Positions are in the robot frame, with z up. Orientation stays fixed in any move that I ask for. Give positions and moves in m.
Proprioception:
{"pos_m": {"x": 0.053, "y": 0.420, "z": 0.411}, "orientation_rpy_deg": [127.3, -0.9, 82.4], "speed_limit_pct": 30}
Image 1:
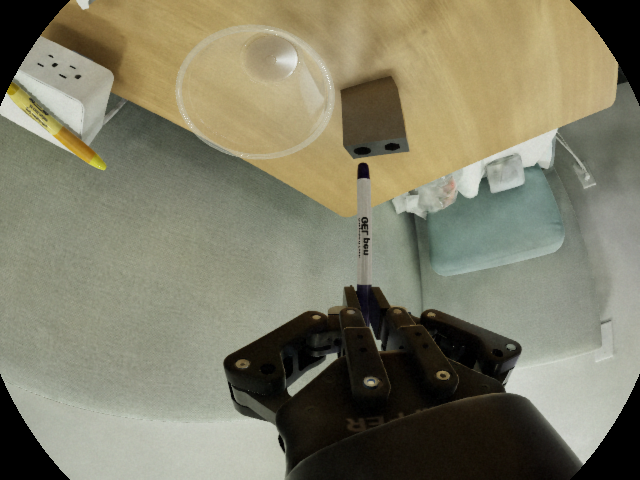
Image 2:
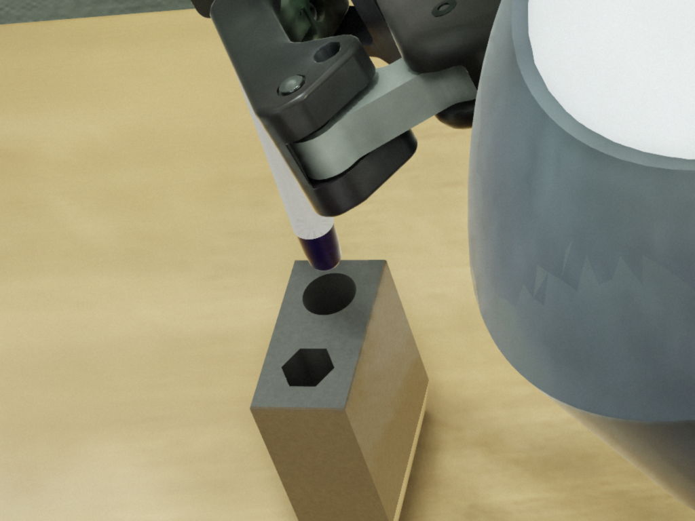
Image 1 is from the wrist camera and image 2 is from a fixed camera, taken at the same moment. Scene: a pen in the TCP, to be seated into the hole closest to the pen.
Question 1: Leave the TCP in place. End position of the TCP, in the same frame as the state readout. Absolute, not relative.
{"x": 0.053, "y": 0.420, "z": 0.411}
